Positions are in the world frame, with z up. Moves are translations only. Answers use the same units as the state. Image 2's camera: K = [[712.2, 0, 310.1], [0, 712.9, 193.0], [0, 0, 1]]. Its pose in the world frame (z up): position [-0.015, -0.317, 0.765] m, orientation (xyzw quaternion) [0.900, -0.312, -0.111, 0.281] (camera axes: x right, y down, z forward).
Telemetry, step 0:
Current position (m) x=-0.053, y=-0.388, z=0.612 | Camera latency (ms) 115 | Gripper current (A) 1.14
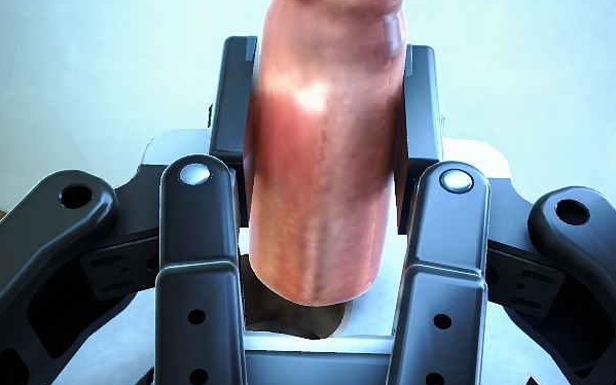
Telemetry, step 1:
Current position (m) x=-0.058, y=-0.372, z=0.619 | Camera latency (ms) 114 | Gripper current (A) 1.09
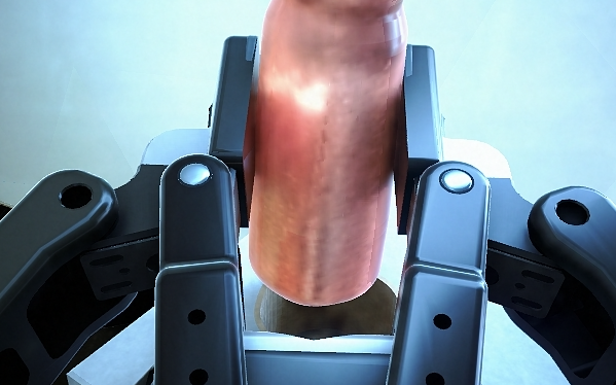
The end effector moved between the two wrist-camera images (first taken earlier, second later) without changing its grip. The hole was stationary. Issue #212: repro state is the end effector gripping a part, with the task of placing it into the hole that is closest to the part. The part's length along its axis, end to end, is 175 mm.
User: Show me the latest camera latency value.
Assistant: 114 ms
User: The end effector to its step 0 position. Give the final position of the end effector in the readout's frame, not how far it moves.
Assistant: x=-0.053, y=-0.388, z=0.612
